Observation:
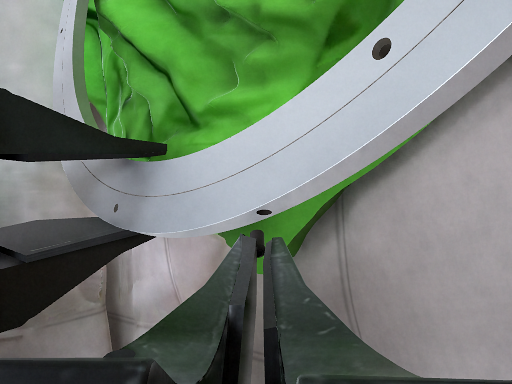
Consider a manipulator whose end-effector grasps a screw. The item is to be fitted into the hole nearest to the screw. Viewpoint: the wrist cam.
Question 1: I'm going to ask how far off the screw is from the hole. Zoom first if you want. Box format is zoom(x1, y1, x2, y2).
zoom(210, 180, 310, 280)
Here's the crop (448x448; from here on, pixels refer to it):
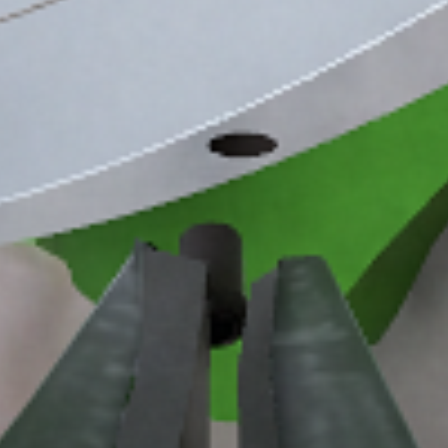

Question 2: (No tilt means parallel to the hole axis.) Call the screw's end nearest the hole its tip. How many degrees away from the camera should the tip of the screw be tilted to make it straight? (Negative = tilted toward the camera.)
-19.7°

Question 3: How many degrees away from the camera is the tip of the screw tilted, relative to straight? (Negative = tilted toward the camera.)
19.7°

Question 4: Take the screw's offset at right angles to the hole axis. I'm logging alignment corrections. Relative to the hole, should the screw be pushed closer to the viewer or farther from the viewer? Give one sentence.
It should be pushed closer to the viewer.

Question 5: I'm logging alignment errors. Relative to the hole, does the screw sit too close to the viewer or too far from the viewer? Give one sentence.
It sits too far from the viewer.
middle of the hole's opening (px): (242, 145)
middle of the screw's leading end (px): (210, 242)
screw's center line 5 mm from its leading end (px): (212, 303)
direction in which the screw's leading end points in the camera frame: [-0.02, -0.73, 0.69]
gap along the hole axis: 4.7 mm
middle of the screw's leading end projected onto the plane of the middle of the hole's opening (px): (209, 175)
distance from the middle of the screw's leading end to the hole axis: 5.7 mm
